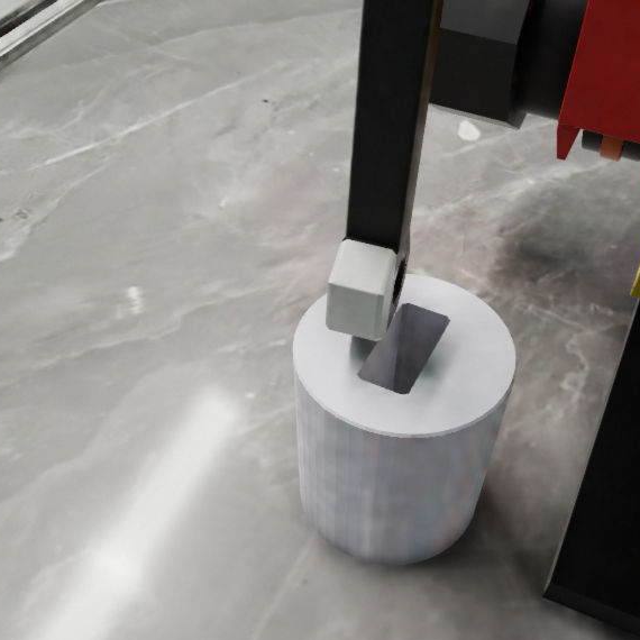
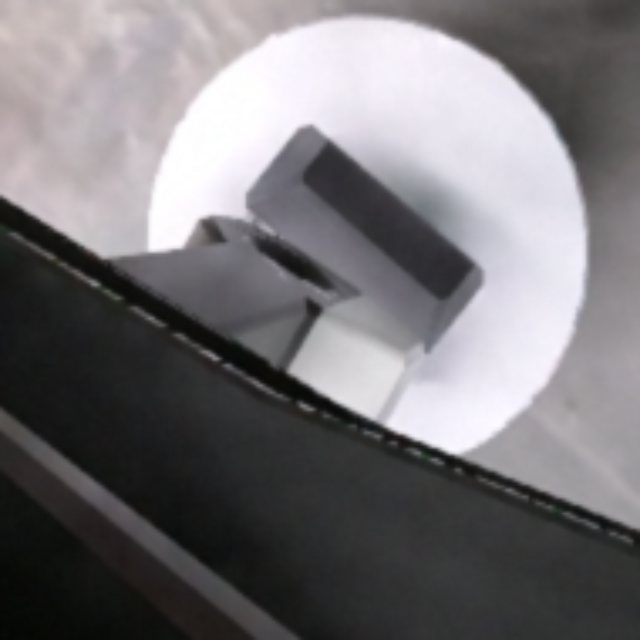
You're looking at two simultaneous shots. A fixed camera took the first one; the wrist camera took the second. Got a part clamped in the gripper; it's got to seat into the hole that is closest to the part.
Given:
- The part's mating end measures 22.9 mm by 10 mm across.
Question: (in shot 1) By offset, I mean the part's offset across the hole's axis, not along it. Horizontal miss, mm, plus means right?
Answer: -8 mm

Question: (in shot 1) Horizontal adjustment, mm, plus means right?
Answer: 8 mm

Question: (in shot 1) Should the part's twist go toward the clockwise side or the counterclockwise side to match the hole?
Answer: clockwise

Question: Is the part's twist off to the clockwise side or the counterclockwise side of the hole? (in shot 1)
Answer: counterclockwise

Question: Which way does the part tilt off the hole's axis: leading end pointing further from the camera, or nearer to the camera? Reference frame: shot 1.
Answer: nearer

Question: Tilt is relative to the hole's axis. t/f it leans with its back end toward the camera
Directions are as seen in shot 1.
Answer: false

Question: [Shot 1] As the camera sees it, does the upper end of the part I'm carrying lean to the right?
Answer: Yes

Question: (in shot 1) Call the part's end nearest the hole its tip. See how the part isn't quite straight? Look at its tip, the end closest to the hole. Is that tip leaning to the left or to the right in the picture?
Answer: Left

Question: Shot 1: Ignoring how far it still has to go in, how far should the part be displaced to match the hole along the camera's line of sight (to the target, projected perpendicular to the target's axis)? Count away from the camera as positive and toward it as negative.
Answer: -2 mm

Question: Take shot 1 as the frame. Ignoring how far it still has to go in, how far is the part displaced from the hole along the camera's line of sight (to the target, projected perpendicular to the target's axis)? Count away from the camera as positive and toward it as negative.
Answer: +2 mm
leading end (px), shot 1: (365, 318)
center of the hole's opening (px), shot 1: (405, 346)
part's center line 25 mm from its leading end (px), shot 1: (378, 202)
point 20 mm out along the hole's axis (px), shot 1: (415, 266)
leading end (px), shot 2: (307, 316)
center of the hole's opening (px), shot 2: (362, 238)
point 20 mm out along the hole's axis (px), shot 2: (335, 262)
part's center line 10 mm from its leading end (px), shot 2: (281, 326)
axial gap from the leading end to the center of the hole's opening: 4 mm
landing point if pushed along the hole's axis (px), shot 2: (314, 309)
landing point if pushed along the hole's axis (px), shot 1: (364, 334)

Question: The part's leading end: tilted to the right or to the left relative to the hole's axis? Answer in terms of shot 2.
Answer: right
